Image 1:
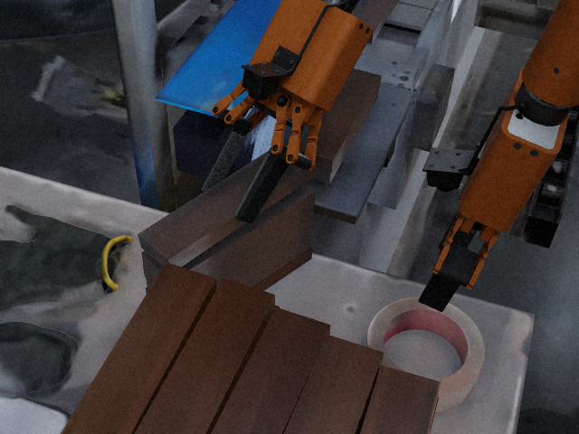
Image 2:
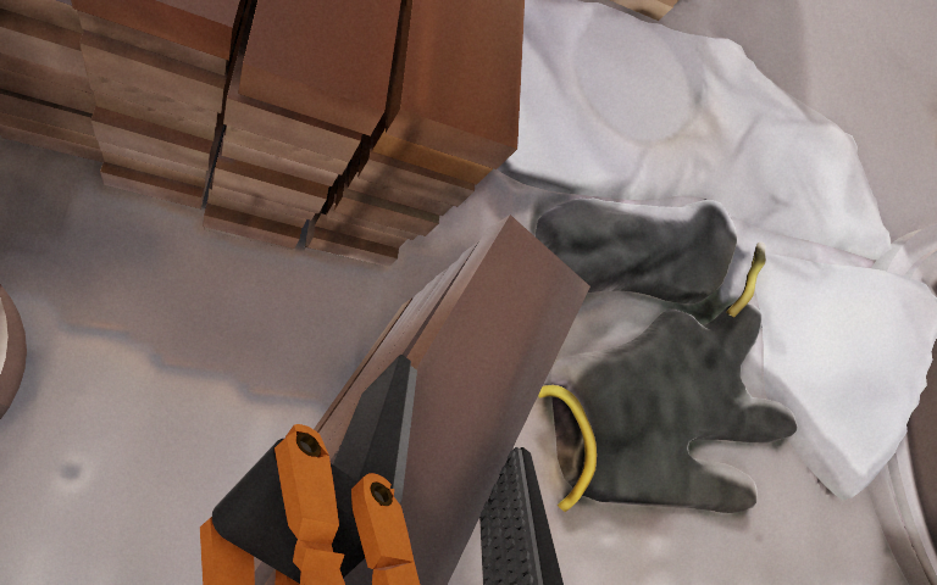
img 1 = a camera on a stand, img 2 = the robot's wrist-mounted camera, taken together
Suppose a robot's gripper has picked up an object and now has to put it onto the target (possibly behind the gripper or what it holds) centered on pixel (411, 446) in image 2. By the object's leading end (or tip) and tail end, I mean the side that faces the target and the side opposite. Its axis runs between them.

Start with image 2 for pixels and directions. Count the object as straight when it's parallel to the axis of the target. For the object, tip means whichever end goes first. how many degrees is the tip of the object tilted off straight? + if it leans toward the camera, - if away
+5°
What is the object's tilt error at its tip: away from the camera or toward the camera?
The tip is off by 5° toward the camera.
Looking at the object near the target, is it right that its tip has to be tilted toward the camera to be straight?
No
